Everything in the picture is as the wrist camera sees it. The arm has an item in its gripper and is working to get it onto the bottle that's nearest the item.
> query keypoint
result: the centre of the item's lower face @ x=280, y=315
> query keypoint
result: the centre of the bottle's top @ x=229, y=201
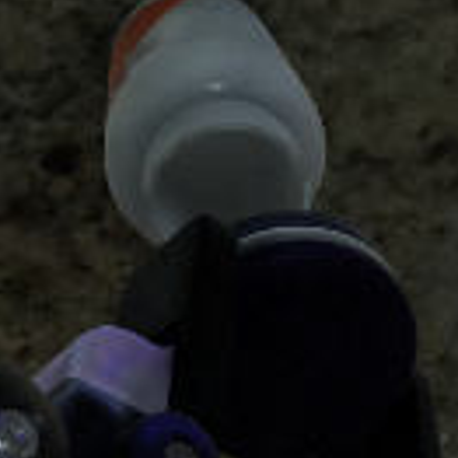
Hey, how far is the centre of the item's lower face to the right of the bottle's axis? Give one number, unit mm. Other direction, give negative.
3.3

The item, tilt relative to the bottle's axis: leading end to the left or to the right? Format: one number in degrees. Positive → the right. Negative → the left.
0

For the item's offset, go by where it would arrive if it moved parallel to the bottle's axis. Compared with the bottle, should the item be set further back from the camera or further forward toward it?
Further forward

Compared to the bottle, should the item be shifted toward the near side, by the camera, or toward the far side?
Toward the near side, 6.4 mm.
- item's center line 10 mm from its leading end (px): x=291, y=350
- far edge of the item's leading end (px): x=306, y=405
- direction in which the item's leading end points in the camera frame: [-0.20, -0.38, 0.91]
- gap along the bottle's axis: 34.4 mm
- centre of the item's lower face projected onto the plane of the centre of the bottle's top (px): x=252, y=223
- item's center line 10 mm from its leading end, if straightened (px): x=291, y=350
